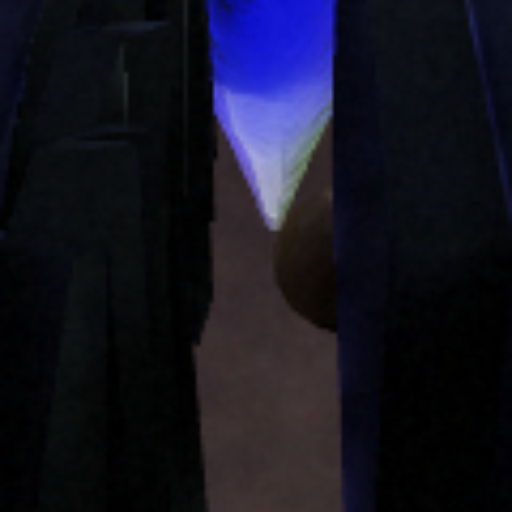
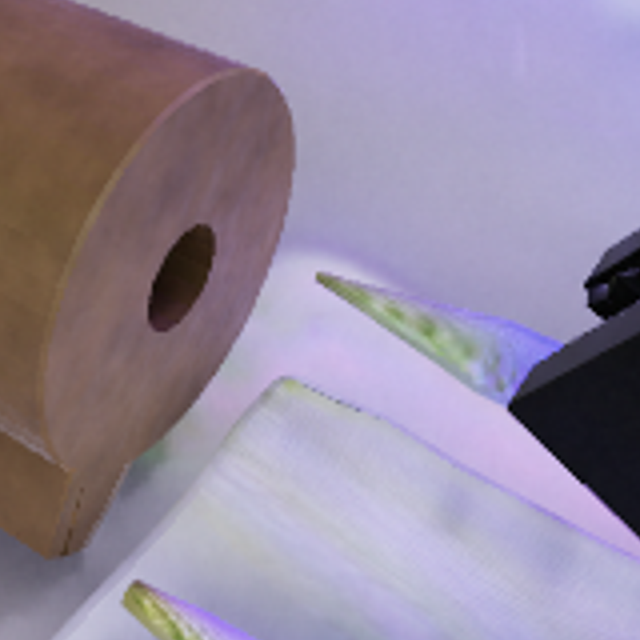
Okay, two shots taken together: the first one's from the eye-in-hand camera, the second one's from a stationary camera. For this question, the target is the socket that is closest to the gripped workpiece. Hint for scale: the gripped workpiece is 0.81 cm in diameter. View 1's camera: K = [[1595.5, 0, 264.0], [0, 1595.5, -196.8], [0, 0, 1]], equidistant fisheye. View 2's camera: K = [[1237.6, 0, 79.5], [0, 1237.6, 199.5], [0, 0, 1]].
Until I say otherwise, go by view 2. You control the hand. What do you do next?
Shift the gripped workpiece 6.7 mm toward the bottom of the picture and 2.6 mm nearer to the camera. Then slide it straight in.
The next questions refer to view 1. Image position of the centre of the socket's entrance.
(353, 260)
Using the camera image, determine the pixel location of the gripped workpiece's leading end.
(274, 223)
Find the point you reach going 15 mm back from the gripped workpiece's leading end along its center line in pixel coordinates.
(273, 124)
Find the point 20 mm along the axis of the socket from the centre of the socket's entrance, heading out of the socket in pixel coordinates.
(369, 149)
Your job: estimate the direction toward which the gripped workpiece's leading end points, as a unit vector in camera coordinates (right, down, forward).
[0.01, 0.65, 0.76]
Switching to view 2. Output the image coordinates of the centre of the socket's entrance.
(182, 278)
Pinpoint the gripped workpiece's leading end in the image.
(316, 275)
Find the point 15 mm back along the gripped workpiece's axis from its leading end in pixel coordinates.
(445, 335)
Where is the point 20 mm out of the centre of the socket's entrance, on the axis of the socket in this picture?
(340, 356)
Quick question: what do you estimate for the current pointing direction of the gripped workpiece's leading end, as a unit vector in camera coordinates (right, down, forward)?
[-0.79, -0.38, 0.47]
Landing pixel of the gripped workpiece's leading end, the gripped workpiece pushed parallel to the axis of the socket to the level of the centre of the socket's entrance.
(215, 229)
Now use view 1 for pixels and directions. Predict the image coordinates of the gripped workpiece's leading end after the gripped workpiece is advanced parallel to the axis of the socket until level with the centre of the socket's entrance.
(272, 289)
